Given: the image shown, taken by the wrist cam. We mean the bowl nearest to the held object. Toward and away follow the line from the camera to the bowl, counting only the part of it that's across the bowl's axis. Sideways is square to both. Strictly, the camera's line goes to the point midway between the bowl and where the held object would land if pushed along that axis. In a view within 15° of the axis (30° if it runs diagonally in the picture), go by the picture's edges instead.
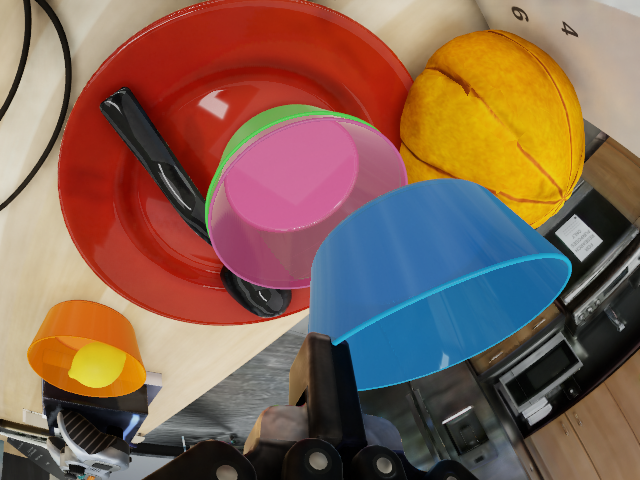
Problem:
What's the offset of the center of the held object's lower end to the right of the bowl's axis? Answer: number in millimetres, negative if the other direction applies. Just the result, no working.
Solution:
+32.0
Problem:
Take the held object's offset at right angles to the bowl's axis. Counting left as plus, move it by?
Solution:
32.0 mm
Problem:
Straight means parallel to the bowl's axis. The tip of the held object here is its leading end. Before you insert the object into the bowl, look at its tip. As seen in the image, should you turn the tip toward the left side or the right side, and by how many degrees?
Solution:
The left side, 9 degrees
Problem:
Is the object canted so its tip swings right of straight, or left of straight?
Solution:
Right
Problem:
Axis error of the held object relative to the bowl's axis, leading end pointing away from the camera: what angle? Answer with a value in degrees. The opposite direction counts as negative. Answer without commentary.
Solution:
-4
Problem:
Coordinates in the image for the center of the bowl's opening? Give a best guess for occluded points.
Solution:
(315, 217)
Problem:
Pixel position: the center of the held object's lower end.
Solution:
(408, 251)
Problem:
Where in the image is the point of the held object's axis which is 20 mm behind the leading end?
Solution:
(424, 286)
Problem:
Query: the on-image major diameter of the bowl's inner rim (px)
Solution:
201
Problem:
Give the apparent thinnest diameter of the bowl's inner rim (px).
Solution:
154
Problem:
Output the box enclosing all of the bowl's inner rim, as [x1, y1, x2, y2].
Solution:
[211, 122, 405, 285]
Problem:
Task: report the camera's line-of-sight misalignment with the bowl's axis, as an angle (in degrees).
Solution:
42
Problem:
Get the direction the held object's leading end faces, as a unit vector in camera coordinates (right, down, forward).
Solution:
[-0.21, -0.77, 0.61]
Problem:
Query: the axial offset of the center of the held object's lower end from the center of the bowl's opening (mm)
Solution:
47.4
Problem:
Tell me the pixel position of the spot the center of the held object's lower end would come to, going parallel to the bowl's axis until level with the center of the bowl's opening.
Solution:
(368, 195)
